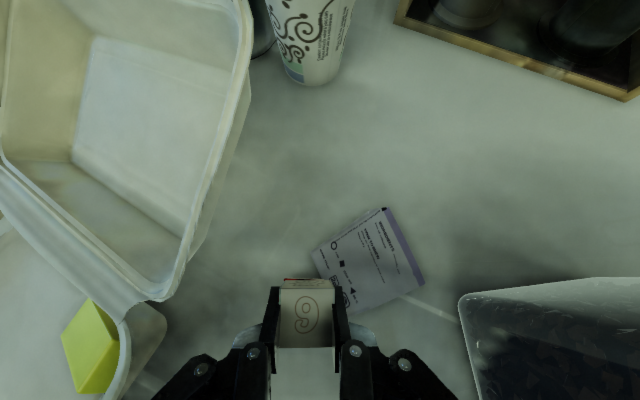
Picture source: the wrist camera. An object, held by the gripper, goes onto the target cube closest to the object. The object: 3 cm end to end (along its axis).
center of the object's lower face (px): [307, 303]
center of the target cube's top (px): [303, 302]
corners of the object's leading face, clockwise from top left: [285, 280], [330, 279], [330, 328], [283, 328]
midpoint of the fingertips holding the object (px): [307, 297]
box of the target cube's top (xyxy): [280, 278, 325, 327]
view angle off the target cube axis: 7 degrees
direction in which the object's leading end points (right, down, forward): [-0.04, 0.19, 0.98]
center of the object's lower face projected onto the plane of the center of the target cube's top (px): [307, 302]

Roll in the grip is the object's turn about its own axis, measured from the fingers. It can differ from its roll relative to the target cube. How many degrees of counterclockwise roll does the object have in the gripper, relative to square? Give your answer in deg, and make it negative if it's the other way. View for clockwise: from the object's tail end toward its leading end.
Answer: 0

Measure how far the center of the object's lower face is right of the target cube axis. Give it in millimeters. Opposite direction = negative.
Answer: +3

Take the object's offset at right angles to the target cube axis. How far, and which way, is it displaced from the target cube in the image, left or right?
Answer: 3 mm right

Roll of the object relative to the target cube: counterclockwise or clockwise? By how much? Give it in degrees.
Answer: counterclockwise, 2 degrees

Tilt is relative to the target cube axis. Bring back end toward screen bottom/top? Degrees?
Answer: Toward screen top, 6°
